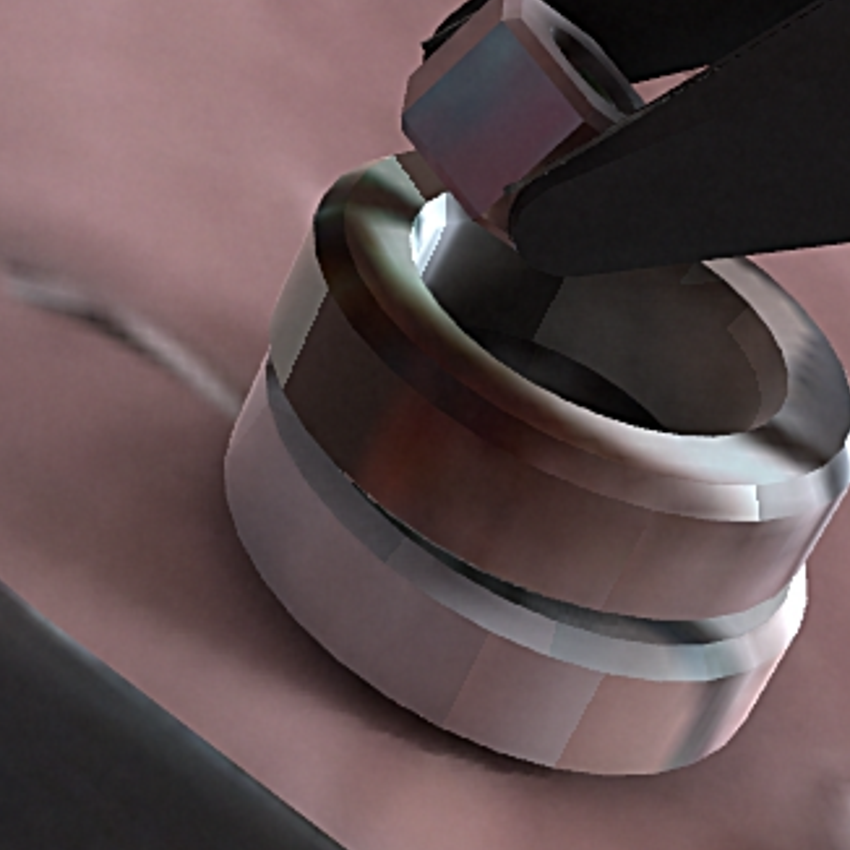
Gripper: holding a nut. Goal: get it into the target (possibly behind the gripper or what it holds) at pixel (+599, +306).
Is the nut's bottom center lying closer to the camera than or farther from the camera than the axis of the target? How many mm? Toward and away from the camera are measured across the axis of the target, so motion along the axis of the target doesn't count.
Closer, 4.6 mm

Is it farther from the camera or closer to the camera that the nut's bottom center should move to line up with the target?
Farther

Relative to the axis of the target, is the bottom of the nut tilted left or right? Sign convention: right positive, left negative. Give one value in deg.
-20

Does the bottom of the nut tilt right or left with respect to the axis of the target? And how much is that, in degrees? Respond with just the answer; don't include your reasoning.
Left, 20 degrees

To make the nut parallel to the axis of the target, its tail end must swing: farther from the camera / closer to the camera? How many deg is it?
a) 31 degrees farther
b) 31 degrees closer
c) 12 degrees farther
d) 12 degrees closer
d

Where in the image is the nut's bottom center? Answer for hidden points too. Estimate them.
[475, 181]

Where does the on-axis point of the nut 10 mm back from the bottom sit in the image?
[593, 72]

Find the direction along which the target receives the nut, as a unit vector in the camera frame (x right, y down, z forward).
[-0.34, 0.79, 0.52]

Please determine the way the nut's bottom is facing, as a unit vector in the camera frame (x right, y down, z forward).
[-0.68, 0.65, 0.34]

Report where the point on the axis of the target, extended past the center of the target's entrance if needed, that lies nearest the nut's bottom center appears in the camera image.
[641, 225]

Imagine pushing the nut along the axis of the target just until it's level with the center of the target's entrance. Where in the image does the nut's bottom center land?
[436, 263]
